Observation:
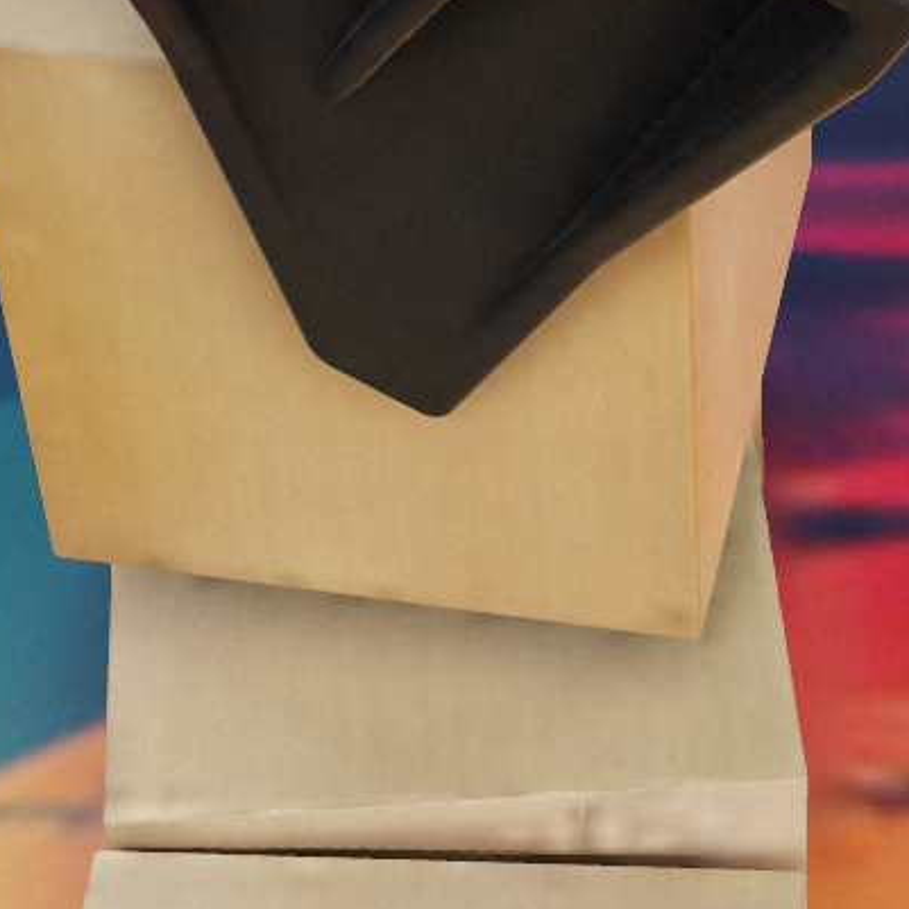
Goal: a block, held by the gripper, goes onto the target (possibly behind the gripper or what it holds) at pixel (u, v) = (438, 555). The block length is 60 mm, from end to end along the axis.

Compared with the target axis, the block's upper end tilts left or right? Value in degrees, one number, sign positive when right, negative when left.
-0.9

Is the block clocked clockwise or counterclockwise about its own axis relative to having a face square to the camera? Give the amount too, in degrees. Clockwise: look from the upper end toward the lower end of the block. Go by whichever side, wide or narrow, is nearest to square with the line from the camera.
16.5 degrees clockwise

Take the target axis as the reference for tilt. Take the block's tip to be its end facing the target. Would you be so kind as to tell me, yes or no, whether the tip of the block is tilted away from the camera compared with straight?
Yes

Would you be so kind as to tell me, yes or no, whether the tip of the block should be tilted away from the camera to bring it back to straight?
No

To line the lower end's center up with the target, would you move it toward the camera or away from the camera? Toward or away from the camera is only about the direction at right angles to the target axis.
Toward

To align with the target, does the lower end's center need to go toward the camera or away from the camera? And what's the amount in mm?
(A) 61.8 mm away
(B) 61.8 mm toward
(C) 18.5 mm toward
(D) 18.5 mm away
C

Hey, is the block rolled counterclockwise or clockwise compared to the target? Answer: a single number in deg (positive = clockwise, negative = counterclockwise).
15.5

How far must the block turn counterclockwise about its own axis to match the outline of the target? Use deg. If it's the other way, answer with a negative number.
15.5

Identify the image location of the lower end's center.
x=445, y=356

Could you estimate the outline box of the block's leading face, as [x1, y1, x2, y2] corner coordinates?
[52, 107, 812, 643]

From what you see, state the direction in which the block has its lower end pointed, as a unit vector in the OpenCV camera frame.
[0.10, 0.67, 0.73]

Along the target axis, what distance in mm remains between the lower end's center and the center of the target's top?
7.3 mm

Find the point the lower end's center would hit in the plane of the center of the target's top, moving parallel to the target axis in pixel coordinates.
x=449, y=418

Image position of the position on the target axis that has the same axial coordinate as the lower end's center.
x=433, y=492
